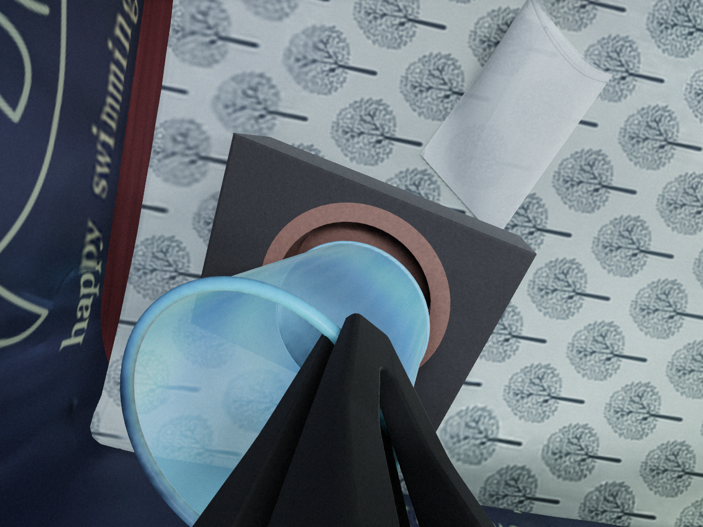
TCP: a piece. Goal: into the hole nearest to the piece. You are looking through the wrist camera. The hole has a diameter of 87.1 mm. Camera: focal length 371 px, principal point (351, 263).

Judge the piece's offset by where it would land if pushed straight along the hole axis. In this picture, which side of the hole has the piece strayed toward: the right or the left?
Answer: It has strayed toward the right.

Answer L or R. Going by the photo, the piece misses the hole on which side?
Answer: R

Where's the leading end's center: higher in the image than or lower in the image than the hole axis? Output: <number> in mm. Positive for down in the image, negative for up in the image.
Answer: 7.2

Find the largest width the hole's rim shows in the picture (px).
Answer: 159 px

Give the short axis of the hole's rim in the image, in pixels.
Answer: 143 px

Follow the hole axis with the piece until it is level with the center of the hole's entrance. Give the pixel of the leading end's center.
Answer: (352, 313)

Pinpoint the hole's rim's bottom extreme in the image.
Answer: (349, 370)

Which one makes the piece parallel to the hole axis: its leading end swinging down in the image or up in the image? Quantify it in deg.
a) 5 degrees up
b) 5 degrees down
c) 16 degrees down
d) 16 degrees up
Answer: a

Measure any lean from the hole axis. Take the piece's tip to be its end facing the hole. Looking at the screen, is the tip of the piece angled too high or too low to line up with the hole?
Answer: Too low

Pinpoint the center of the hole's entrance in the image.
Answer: (349, 300)

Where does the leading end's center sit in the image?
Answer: (348, 320)

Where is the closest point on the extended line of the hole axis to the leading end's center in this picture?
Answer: (345, 307)

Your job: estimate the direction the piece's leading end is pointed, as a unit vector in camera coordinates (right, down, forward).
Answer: [0.31, -0.19, 0.93]

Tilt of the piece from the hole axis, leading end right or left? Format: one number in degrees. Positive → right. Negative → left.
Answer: 4

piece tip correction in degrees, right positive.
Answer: -4

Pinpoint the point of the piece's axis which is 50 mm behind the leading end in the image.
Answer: (309, 360)

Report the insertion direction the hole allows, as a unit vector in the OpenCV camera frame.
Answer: [0.24, -0.27, 0.93]

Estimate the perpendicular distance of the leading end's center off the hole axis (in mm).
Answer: 7.5 mm
